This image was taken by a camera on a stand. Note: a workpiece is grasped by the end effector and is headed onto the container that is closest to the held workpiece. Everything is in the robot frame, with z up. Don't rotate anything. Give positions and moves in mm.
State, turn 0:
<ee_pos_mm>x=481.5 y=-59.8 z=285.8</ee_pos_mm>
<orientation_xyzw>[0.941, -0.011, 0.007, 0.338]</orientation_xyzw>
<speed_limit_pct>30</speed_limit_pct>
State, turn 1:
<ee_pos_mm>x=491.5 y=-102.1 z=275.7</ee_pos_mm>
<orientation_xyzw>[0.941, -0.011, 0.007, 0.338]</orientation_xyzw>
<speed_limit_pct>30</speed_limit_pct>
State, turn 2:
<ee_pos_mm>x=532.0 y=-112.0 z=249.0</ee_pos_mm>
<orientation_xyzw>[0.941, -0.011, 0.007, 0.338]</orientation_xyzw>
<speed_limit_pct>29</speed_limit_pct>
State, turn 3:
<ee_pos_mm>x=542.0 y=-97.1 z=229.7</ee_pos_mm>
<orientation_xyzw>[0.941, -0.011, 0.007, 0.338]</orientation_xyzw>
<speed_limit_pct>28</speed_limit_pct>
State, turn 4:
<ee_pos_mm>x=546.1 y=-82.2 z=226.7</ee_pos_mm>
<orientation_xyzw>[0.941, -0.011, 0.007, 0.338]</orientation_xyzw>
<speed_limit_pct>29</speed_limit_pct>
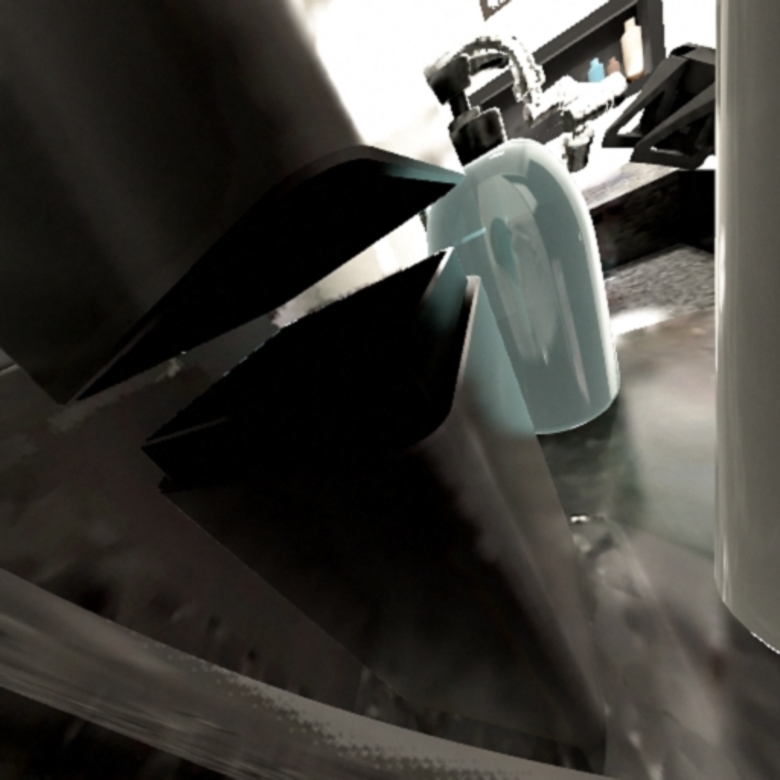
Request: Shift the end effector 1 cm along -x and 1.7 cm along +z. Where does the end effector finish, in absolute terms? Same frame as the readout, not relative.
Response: x=536.1 y=-82.2 z=243.7

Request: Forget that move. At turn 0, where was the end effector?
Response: x=481.5 y=-59.8 z=285.8
